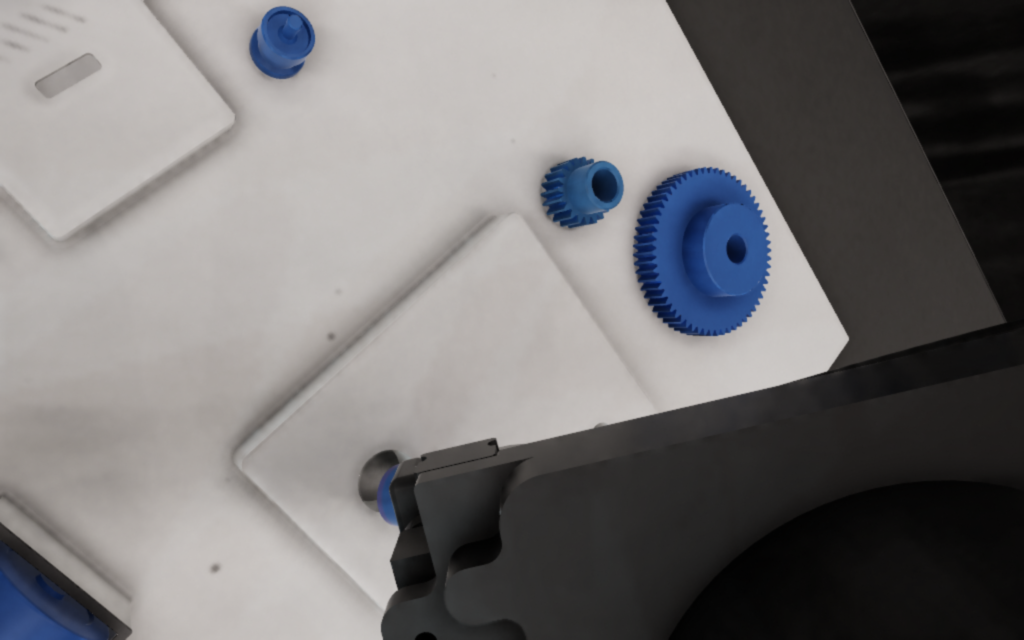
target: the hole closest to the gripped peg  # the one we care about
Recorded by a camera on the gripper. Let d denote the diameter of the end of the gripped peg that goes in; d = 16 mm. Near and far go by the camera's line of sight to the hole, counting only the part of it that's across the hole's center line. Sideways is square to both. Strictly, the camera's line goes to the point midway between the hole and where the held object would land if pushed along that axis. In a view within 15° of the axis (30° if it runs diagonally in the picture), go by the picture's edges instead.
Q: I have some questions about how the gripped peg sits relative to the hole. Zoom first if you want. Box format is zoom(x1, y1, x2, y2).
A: zoom(310, 430, 460, 580)
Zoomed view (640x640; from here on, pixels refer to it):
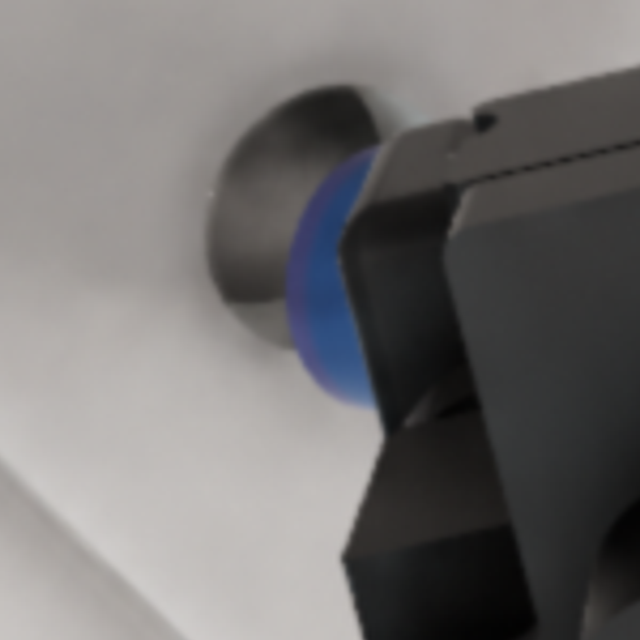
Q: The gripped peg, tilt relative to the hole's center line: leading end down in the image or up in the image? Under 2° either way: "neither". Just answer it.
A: down
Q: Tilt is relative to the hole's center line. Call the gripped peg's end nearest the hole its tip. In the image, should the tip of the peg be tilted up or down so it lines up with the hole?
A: up
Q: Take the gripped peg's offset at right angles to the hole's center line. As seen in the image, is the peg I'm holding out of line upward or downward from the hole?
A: downward
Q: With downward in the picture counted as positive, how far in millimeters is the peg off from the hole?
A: +2 mm
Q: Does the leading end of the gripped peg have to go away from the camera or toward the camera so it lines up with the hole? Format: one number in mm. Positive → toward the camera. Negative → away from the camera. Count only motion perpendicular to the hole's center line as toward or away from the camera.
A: +2
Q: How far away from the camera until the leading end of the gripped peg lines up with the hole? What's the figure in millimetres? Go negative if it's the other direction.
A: -2
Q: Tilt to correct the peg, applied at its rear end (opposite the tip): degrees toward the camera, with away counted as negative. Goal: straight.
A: 15°
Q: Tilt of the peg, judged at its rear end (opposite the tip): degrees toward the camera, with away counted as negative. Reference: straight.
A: -15°
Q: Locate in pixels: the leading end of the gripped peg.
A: (380, 275)
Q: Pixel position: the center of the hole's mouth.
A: (336, 218)
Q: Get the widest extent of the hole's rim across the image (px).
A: 275 px
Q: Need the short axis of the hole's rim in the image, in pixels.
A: 239 px
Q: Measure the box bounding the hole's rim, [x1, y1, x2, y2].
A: [208, 88, 458, 352]
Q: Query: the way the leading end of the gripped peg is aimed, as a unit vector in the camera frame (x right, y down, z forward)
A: [-0.78, 0.10, 0.62]
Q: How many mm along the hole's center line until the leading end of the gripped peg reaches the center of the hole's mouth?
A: 6 mm
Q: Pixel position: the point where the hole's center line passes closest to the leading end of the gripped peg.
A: (368, 237)
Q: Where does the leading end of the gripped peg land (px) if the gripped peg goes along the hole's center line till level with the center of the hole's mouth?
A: (347, 256)
